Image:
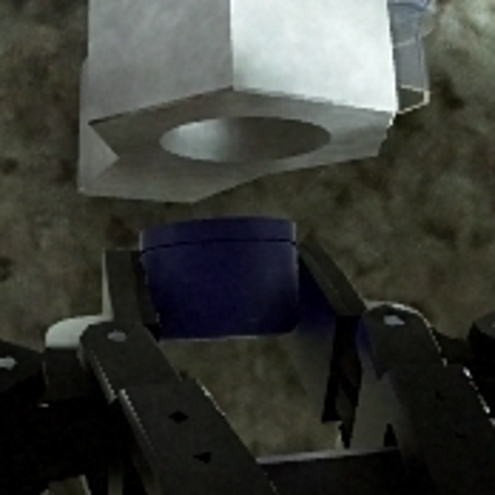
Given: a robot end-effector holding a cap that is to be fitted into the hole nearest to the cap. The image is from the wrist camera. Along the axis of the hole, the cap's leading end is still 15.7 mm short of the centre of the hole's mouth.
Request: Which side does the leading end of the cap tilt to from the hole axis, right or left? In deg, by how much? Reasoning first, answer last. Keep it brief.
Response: Leading end at (217, 230)
20 mm back along its center line: (221, 329)
If it were straight, that would be at (216, 329)
The difference has a component of 5.4 px right
At about 5.02 px/mm, that's 5.4 / 5.02 = 1.1 mm
Its rear end leans asin(1.1 / 20) = 3° that way, so its leading end points left
So: Left, 3 deg
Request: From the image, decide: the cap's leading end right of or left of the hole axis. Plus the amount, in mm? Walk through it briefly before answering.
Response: Leading end at (217, 230), hole at (245, 141)
Gap along the axis ≈ 15.7 mm
Pushed straight in, it lands at (216, 154)
Its miss has a component of 29.4 px left
Scale that way ≈ 4.98 px/mm
Offset = 29.4 / 4.98 = 5.9 mm
So: Left, 5.9 mm
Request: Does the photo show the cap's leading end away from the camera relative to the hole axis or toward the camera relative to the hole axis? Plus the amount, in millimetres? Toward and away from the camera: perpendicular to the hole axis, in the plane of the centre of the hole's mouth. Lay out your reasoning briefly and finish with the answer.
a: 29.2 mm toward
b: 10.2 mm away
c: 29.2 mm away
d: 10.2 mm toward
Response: Leading end at (217, 230), hole at (245, 141)
Gap along the axis ≈ 15.7 mm
Pushed straight in, it lands at (216, 154)
Its miss has a component of 12.6 px away from the camera
Scale that way ≈ 1.24 px/mm
Offset = 12.6 / 1.24 = 10.2 mm
So: b
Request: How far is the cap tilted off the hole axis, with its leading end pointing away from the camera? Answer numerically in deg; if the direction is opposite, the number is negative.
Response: -1
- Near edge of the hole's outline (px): (246, 116)
